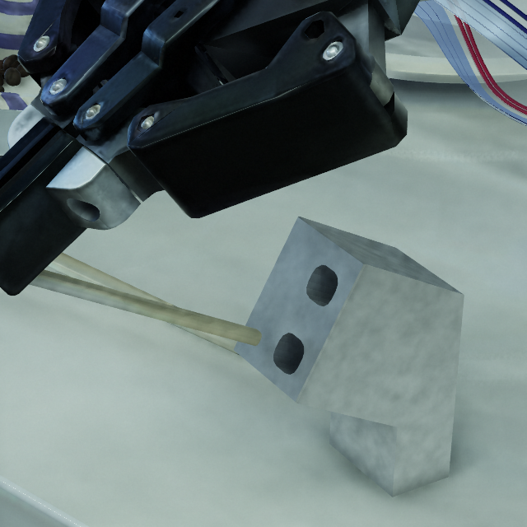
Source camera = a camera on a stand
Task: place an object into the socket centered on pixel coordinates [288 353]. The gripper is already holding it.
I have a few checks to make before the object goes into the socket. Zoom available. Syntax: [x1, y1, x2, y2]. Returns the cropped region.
[180, 270, 330, 420]
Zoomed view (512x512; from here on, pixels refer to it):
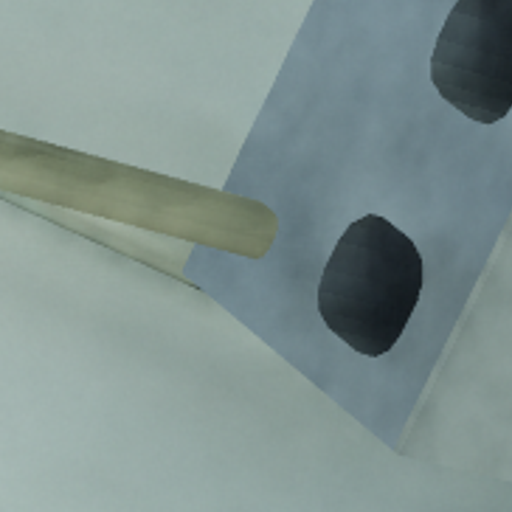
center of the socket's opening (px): (370, 286)

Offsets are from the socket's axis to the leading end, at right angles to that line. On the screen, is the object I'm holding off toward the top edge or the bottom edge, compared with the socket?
top

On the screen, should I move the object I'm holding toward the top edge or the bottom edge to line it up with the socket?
bottom
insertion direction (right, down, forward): [0.73, 0.22, 0.65]
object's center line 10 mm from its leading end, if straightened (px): (162, 205)

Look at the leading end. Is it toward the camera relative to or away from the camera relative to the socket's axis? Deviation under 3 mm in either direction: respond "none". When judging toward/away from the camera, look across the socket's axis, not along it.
away

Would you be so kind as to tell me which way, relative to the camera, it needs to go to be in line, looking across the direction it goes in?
Toward the camera

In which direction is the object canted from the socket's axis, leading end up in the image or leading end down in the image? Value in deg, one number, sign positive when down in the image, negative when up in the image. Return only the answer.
1
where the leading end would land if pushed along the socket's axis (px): (314, 244)
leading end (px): (255, 229)
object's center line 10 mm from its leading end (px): (162, 203)
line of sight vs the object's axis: 50°
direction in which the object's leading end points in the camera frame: [0.73, 0.23, 0.64]
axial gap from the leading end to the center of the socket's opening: 6.4 mm
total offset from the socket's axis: 7.9 mm
